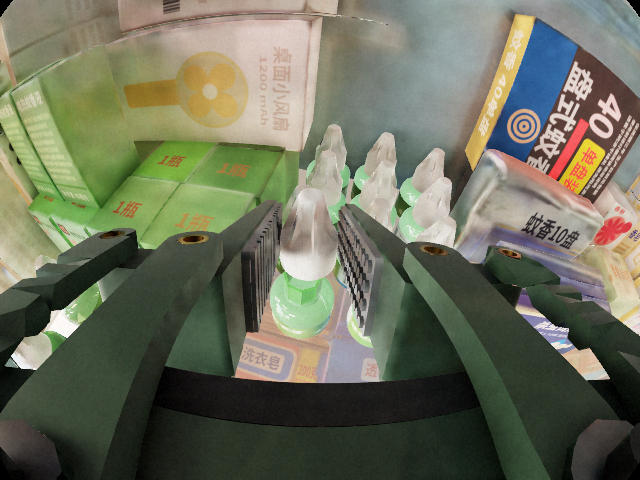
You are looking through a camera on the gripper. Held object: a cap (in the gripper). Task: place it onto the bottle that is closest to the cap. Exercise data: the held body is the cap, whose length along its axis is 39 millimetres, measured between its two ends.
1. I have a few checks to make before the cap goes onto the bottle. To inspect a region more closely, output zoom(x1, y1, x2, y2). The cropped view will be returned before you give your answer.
zoom(260, 150, 440, 330)
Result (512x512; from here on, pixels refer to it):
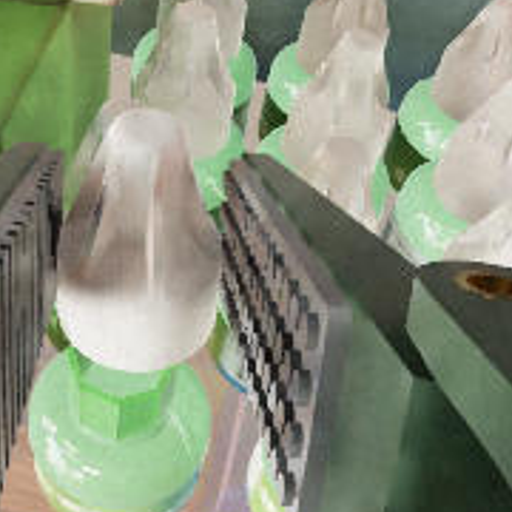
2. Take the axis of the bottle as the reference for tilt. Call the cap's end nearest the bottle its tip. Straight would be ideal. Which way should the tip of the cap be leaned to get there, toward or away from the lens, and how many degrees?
Away from the lens, 3.7°
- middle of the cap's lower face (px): x=137, y=306
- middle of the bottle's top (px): x=122, y=354
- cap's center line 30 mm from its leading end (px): x=144, y=176
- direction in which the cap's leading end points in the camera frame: [-0.07, 0.66, 0.74]
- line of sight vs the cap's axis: 37.9°
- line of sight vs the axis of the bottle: 30.5°
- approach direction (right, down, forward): [-0.08, 0.61, 0.79]
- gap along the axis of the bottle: 16 mm
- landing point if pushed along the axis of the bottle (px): x=133, y=355
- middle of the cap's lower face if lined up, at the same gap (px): x=125, y=305
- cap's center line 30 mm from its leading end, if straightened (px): x=146, y=185
